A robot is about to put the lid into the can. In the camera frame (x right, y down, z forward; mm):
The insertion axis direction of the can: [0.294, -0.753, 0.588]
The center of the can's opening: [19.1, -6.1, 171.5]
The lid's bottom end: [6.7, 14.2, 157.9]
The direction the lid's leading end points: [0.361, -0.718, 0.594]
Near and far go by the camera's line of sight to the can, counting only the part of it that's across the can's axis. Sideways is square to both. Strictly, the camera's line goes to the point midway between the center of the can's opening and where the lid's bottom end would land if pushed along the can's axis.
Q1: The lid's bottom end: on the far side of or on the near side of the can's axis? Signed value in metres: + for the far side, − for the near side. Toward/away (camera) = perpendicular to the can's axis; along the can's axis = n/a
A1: 0.0024
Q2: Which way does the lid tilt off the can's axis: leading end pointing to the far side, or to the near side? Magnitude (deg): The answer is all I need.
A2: 1° to the far side
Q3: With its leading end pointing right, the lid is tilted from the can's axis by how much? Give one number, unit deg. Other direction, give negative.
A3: 4
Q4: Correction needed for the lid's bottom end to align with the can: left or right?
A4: Right
